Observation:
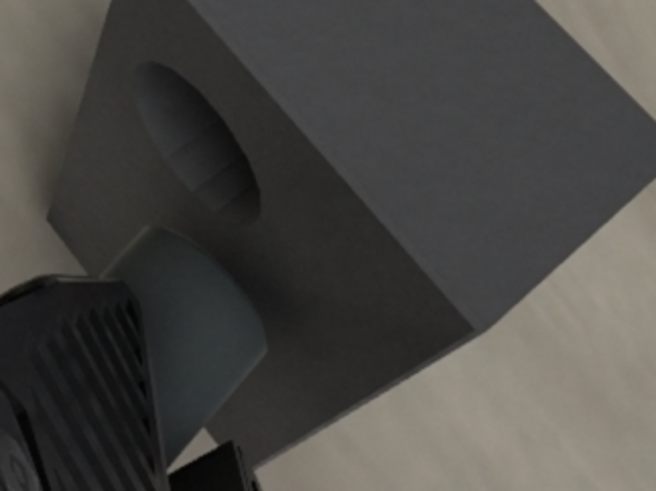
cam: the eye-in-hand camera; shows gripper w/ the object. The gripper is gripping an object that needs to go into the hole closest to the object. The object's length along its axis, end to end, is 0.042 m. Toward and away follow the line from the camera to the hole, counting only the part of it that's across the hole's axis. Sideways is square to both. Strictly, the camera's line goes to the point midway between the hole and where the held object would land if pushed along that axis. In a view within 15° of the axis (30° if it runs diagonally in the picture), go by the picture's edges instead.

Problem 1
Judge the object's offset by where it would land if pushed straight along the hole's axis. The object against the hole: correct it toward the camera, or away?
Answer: toward the camera
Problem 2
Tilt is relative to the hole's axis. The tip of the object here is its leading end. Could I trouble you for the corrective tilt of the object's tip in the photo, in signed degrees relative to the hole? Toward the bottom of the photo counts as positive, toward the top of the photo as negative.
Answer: +7°
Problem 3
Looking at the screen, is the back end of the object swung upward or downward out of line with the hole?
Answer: downward
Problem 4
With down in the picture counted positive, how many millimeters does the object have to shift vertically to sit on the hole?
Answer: -12.4 mm
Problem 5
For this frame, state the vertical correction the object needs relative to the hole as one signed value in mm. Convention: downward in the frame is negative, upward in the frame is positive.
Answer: +12.4 mm
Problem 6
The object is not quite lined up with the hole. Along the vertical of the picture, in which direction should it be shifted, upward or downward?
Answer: Upward
